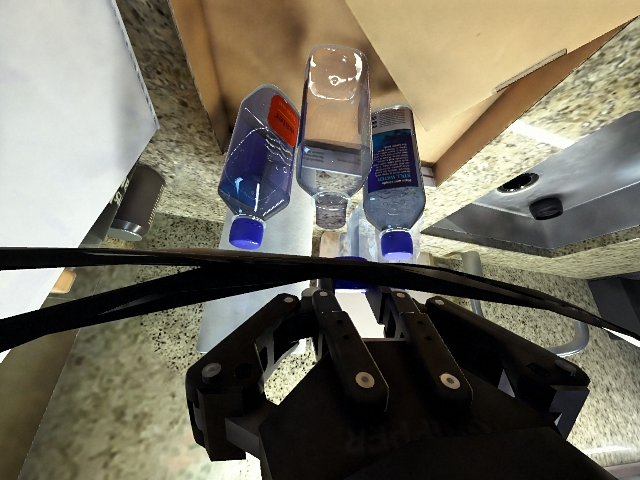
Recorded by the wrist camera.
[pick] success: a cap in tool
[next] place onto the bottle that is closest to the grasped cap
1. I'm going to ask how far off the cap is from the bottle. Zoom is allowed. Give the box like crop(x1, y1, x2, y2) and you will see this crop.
crop(290, 190, 410, 310)
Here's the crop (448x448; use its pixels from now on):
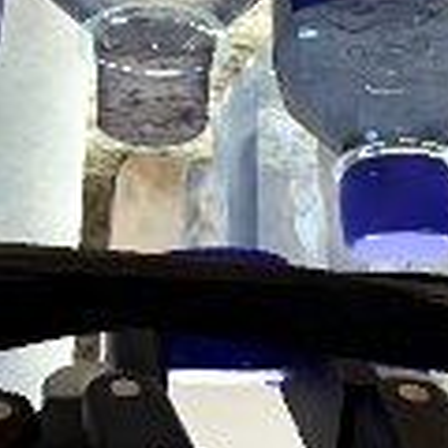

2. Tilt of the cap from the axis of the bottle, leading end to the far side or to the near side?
near side

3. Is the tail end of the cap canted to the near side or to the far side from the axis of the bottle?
far side

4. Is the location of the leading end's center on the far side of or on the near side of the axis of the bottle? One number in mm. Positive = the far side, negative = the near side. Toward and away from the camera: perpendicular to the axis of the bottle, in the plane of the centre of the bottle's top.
1.4
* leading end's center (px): (215, 263)
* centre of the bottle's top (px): (151, 124)
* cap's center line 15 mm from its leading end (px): (216, 340)
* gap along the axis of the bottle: 29.3 mm
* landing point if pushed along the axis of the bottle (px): (214, 128)
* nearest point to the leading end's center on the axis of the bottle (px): (147, 259)
